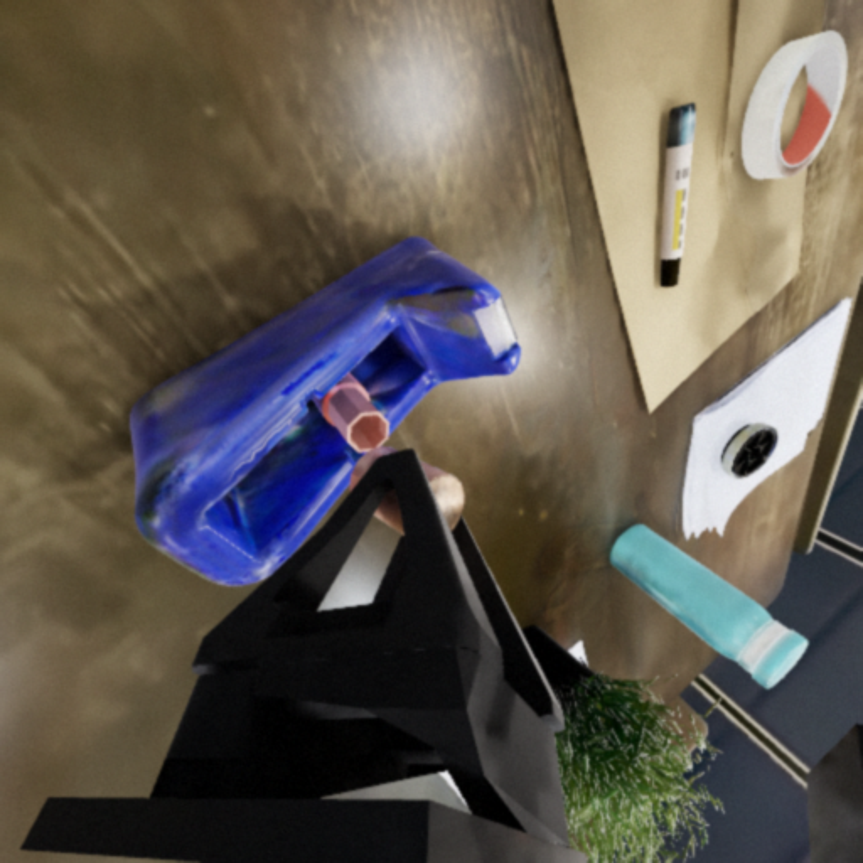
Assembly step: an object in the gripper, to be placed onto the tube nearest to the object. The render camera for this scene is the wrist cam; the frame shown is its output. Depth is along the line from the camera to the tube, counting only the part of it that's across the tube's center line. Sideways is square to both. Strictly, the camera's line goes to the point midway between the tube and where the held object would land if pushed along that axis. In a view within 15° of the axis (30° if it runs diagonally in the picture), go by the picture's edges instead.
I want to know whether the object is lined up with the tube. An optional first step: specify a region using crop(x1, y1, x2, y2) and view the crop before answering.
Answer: crop(270, 400, 440, 570)
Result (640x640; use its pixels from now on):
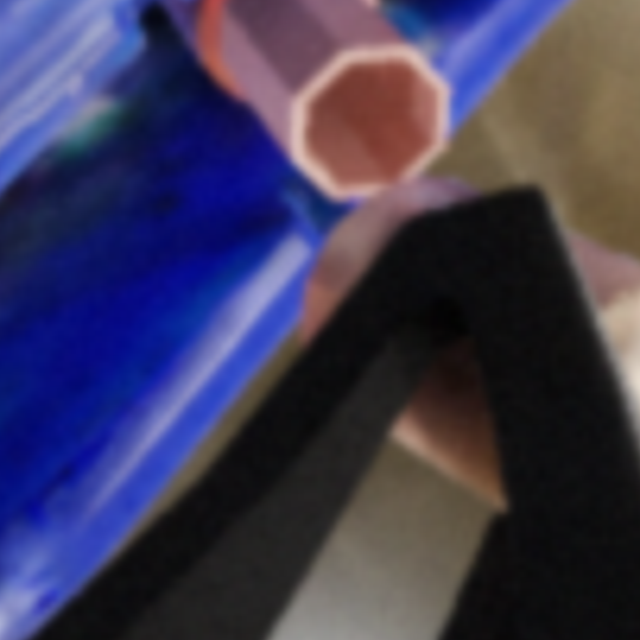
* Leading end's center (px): (404, 292)
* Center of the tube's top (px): (372, 123)
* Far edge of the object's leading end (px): (460, 364)
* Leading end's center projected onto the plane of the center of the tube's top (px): (325, 182)
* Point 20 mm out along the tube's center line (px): (434, 200)
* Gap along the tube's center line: 26 mm

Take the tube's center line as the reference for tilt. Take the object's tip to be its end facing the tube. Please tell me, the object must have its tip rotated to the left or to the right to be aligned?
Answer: To the right.

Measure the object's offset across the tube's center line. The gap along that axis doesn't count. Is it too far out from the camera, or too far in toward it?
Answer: Too far out from the camera, 3 mm.

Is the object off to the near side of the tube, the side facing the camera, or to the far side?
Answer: far
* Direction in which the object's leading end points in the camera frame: [-0.67, -0.24, 0.70]
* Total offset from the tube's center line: 9 mm
